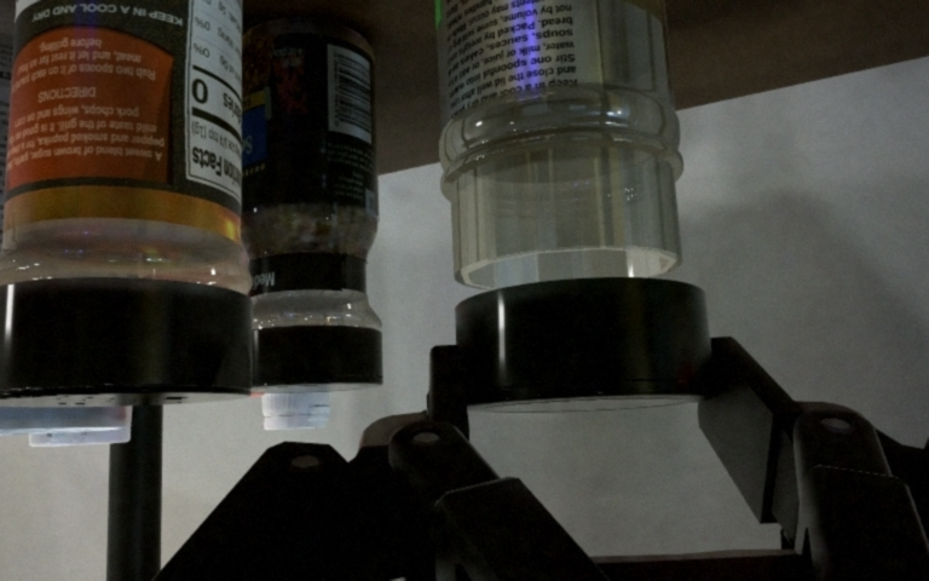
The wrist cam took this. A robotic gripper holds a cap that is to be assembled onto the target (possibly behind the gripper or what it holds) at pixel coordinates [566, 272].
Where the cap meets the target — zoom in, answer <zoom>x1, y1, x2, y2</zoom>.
<zoom>450, 151, 880, 581</zoom>
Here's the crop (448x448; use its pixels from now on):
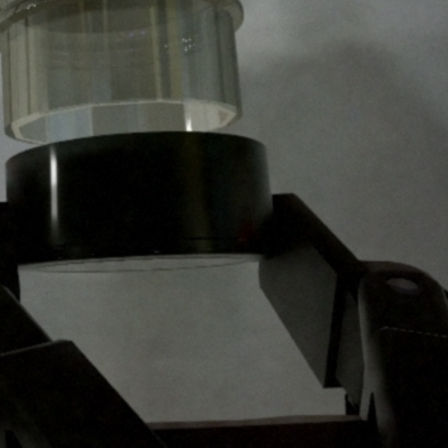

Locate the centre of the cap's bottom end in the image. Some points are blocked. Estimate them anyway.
(133, 159)

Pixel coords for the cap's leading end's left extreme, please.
(6, 167)

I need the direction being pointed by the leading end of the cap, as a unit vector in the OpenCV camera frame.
[-0.03, -0.98, 0.21]

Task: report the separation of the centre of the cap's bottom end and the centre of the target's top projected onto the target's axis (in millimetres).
7.7 mm

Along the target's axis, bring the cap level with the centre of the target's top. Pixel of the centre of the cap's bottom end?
(130, 123)

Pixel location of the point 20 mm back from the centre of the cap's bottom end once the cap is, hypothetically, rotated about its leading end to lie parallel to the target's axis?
(140, 254)

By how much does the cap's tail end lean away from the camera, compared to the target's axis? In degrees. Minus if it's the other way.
-2

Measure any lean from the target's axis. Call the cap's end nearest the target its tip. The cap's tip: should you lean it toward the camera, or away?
toward

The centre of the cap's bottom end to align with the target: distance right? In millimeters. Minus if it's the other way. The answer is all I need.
-1.9

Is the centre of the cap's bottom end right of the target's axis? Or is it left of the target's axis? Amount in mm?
Right, 1.9 mm

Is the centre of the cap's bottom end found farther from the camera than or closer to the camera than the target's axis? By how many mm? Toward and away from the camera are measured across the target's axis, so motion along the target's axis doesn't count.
Closer, 2.2 mm

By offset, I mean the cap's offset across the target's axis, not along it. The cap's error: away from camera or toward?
Toward the camera.

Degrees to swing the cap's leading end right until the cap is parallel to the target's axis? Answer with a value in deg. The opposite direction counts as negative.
0

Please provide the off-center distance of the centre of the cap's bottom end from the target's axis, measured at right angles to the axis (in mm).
2.9 mm
